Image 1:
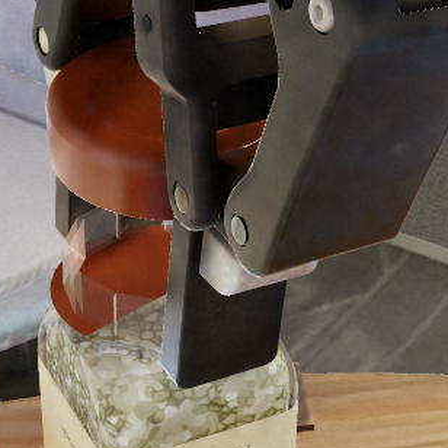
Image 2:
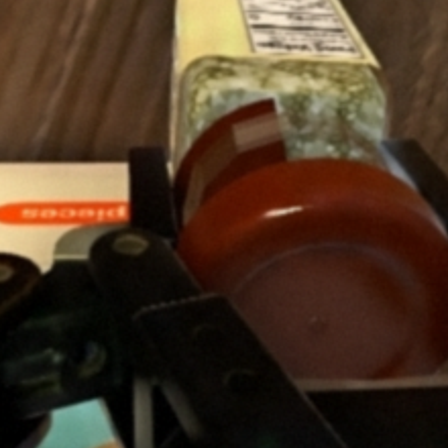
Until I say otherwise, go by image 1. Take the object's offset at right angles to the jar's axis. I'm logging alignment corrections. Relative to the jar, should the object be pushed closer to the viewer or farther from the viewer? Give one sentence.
It should be pushed closer to the viewer.
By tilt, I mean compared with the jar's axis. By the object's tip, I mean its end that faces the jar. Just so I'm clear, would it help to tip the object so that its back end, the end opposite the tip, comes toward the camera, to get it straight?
No
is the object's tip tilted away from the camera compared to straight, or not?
yes
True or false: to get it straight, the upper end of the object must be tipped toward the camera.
False
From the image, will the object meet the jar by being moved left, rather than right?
Yes
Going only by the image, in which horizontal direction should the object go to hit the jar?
Leftward
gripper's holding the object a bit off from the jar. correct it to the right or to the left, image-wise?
to the left
